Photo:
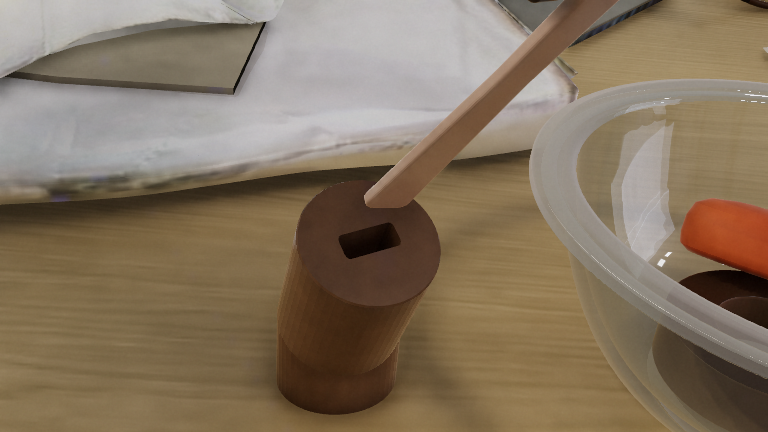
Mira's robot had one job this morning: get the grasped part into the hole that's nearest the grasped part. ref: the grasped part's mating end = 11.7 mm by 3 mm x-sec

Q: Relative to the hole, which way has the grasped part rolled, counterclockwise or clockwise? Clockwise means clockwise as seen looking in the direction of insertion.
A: clockwise

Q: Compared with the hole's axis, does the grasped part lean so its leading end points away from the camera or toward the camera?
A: away

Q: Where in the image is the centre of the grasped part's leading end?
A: (382, 203)

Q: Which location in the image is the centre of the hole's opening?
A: (369, 240)

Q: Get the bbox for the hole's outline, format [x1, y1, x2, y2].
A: [336, 221, 402, 260]

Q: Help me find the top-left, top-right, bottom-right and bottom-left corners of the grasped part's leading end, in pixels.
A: (361, 197), (400, 198), (402, 209), (363, 208)

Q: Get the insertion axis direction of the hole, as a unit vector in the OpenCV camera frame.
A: [-0.21, 0.53, 0.82]

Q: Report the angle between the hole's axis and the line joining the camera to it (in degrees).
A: 33 deg

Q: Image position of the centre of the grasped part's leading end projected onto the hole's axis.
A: (383, 205)

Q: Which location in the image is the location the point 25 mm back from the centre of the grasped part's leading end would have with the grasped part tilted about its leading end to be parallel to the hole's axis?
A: (405, 142)
